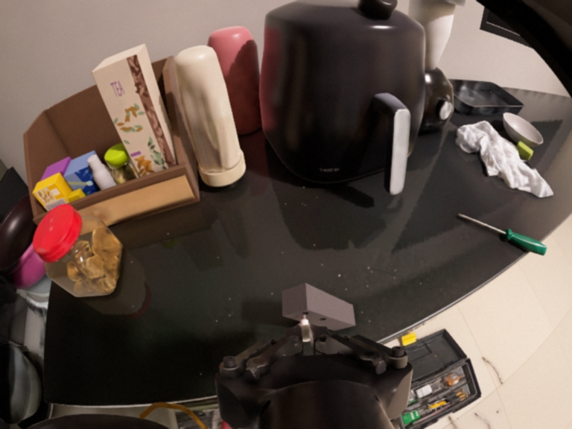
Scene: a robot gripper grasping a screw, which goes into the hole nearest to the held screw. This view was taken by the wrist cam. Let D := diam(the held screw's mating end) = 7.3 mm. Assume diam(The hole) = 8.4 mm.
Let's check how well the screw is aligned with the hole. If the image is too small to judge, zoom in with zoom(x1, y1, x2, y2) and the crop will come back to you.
zoom(280, 280, 380, 380)
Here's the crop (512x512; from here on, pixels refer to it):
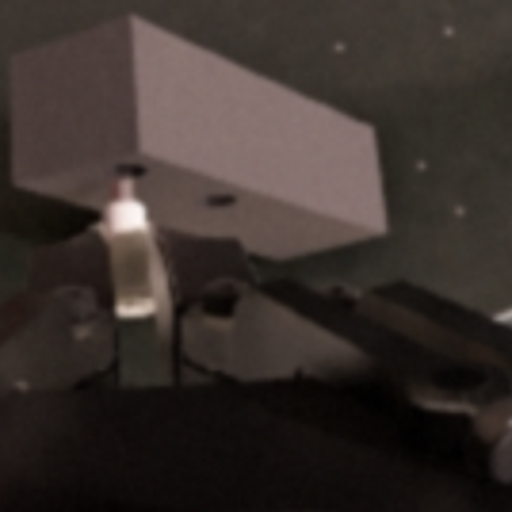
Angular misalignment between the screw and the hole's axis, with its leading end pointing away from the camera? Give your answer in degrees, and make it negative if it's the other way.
7
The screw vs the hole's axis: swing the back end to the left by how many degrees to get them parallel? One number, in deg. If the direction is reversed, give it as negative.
0
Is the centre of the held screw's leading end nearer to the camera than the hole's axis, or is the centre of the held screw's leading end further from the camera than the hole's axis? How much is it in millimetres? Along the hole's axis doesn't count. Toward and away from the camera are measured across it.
Can't tell exactly from this view: somewhere between 5.0 mm nearer and 5.0 mm further. I'd look again from closer, or from another side.
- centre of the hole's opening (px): [123, 172]
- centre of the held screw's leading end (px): [121, 181]
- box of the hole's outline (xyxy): [98, 165, 147, 179]
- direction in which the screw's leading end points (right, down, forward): [-0.02, -0.70, 0.72]
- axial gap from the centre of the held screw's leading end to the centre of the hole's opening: 1.5 mm
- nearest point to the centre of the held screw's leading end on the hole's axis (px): [123, 180]
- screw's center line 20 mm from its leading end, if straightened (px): [127, 292]
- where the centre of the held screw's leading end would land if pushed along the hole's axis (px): [121, 172]
